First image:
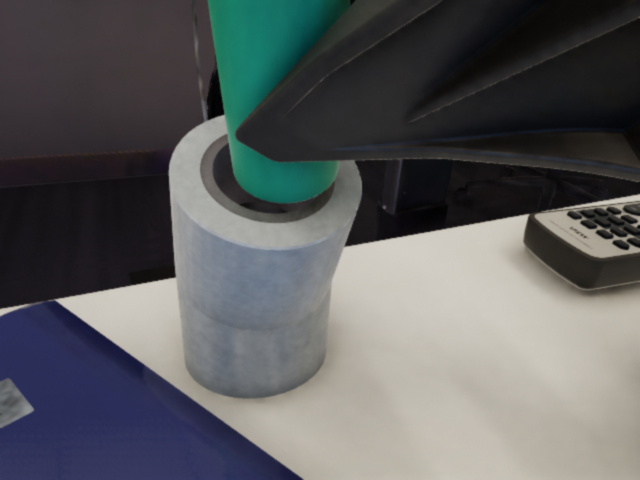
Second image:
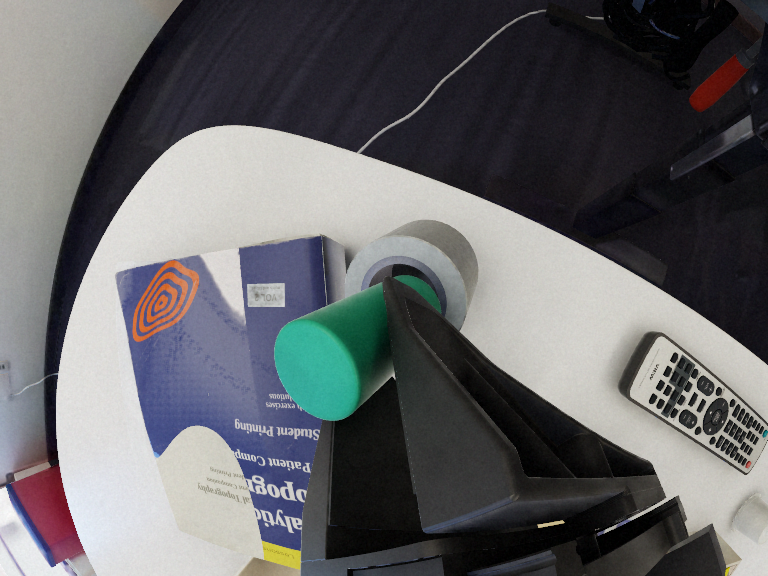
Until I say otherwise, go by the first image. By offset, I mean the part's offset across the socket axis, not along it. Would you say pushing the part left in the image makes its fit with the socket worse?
No
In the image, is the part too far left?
No
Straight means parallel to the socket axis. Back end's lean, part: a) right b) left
b
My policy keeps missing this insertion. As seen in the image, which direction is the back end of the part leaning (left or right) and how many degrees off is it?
Left, 10 degrees
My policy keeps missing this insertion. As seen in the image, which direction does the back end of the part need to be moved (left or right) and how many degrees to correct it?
Right, 10 degrees
